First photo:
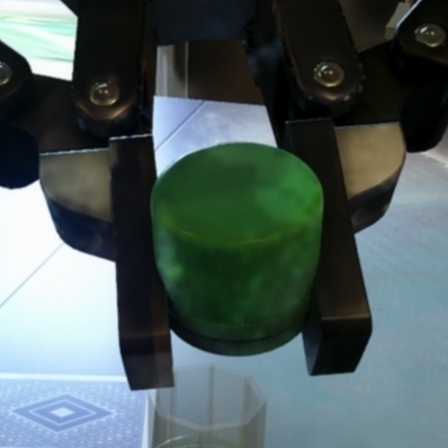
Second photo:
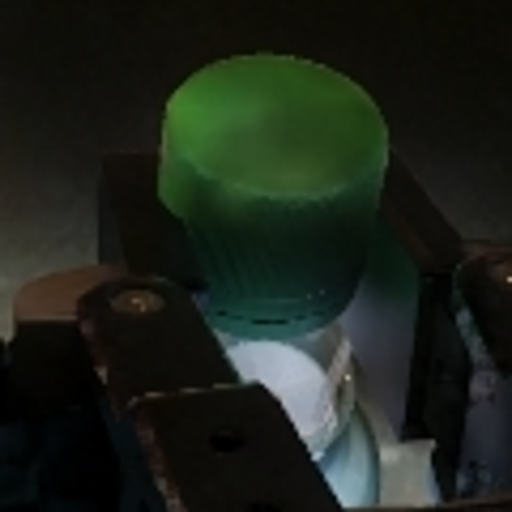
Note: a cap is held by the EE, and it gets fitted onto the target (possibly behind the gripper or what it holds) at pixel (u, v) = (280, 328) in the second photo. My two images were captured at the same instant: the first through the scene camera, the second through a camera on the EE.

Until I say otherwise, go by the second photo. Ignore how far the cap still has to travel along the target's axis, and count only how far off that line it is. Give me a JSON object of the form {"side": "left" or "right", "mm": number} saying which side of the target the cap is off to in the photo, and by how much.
{"side": "left", "mm": 4}

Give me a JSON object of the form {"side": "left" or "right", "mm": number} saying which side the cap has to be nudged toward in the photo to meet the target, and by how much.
{"side": "right", "mm": 4}

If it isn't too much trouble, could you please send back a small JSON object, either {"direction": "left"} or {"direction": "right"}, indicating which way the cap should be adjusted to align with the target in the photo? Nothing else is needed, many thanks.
{"direction": "right"}

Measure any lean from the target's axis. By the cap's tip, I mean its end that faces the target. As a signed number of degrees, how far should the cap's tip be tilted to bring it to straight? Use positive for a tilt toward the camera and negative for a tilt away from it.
-17°
